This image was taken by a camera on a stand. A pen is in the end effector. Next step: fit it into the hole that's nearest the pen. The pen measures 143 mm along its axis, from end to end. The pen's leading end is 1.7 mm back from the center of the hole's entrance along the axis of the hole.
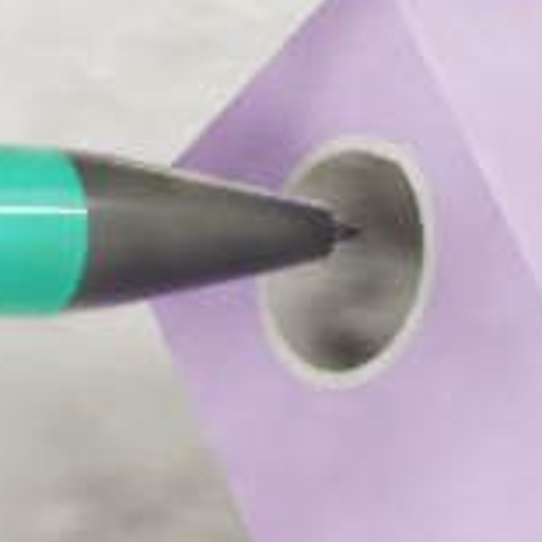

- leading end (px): (354, 231)
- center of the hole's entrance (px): (345, 258)
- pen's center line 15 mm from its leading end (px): (163, 231)
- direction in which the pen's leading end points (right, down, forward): [0.80, 0.04, 0.60]
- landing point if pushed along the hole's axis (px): (372, 235)
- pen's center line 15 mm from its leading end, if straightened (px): (184, 200)
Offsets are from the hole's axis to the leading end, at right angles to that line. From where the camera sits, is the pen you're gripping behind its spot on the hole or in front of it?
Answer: In front
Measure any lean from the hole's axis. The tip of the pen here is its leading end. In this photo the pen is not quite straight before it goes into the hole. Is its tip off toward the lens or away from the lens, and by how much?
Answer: Toward the lens, 7°
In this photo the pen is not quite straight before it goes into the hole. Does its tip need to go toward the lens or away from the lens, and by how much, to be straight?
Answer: Away from the lens, 7°
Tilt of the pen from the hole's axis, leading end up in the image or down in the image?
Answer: up
